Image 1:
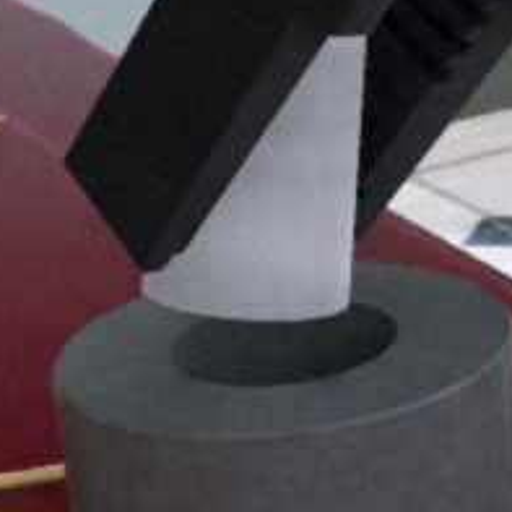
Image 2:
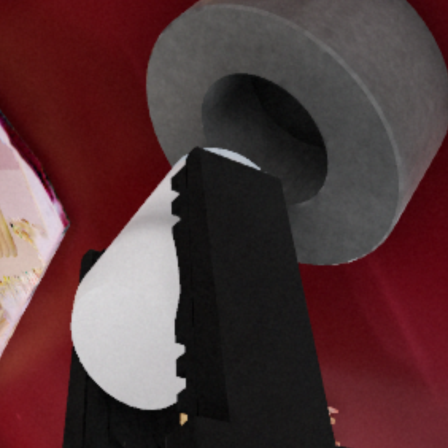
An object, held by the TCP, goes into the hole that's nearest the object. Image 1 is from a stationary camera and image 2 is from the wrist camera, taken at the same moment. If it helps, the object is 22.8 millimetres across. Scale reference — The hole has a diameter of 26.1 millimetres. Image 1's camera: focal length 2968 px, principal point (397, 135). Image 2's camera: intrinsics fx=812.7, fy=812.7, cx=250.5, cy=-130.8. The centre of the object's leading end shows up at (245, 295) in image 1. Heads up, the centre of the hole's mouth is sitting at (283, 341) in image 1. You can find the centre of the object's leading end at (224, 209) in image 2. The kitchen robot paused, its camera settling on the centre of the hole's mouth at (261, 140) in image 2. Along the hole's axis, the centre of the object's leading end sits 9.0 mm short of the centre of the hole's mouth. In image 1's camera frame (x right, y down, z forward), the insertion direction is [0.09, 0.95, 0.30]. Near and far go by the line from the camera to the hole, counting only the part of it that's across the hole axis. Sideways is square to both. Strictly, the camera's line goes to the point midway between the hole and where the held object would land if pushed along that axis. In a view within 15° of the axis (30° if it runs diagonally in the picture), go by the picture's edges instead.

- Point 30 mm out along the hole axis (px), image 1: (255, 81)
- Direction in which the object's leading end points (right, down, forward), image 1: [-0.09, 0.98, 0.17]
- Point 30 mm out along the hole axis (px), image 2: (156, 260)
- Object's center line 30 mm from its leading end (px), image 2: (137, 336)
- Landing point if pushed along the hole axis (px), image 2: (251, 176)
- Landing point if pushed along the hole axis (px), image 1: (253, 373)
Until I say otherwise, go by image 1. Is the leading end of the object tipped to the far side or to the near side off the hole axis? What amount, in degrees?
Near side, 7°
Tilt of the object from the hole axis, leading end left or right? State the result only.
Left
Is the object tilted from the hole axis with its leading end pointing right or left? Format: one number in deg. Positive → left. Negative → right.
+11
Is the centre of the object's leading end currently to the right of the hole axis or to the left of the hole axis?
Left
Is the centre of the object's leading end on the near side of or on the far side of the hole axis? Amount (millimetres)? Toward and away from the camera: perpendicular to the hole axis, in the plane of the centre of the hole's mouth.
Near side, 9 mm
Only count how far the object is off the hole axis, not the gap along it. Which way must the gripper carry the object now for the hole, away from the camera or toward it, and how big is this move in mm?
Away from the camera, 9 mm.
